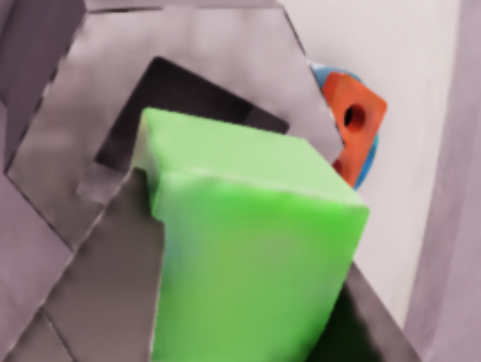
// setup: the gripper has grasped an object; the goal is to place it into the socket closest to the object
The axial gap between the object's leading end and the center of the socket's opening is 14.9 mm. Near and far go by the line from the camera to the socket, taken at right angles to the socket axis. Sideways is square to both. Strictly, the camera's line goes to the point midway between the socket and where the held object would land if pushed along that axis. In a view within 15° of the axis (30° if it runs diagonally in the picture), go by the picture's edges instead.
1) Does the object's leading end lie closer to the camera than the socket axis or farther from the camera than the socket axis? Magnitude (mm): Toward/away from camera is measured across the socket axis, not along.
0.0 mm
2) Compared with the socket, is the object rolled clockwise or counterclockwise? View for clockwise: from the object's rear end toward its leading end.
counterclockwise
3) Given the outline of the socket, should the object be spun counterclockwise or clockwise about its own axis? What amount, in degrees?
16.5° clockwise
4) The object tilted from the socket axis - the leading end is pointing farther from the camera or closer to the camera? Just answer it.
farther
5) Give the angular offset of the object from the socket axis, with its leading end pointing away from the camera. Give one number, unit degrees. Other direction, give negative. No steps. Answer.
9.8
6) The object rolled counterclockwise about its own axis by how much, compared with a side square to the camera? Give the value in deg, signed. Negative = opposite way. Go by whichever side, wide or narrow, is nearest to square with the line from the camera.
-35.6
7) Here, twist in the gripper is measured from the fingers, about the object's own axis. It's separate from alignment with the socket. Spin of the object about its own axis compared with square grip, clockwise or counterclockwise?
counterclockwise
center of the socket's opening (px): [184, 157]
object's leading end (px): [206, 200]
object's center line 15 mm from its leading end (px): [225, 242]
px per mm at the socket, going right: 5.5
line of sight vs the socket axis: 31.5°
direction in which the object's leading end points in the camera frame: [-0.12, -0.49, 0.86]
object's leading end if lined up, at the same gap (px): [203, 201]
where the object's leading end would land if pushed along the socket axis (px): [187, 156]
